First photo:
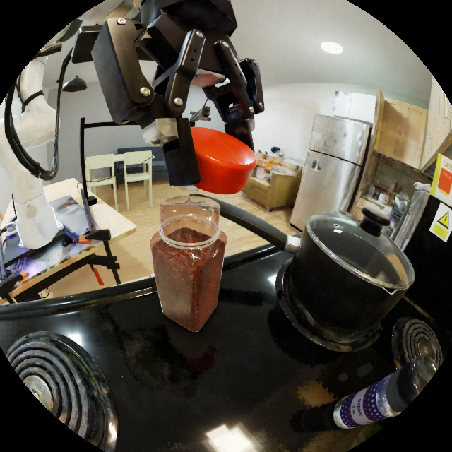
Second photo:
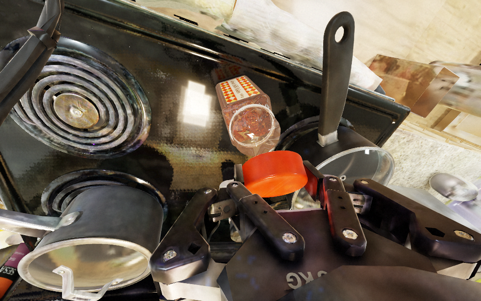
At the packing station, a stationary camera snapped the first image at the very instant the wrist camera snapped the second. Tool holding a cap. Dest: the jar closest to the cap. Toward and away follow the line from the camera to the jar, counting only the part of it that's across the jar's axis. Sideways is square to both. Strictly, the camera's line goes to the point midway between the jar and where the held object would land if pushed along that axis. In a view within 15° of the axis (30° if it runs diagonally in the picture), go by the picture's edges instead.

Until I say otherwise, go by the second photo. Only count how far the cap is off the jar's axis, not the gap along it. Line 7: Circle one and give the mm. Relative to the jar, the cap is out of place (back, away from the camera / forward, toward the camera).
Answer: Back, away from the camera, 15 mm
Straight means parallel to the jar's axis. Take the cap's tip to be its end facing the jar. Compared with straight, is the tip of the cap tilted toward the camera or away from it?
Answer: The tip is tilted 20° toward the camera.
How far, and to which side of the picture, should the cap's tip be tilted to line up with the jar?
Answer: 14° to the left
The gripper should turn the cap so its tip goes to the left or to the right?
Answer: So the tip goes to the left.
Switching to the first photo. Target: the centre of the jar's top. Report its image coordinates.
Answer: (190, 205)
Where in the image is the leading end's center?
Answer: (210, 168)
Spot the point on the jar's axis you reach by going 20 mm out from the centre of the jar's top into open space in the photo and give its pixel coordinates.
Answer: (191, 181)
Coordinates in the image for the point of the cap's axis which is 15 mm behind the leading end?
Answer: (217, 151)
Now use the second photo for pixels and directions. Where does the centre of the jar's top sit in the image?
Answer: (257, 136)
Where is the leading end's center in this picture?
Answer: (271, 166)
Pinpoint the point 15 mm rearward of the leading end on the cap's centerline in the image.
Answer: (274, 181)
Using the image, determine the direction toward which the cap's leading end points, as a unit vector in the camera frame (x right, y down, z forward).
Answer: [-0.10, -0.84, 0.53]
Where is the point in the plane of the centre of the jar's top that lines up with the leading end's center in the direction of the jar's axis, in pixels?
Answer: (261, 147)
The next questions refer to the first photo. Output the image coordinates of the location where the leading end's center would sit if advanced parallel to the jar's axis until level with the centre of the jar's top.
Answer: (206, 209)
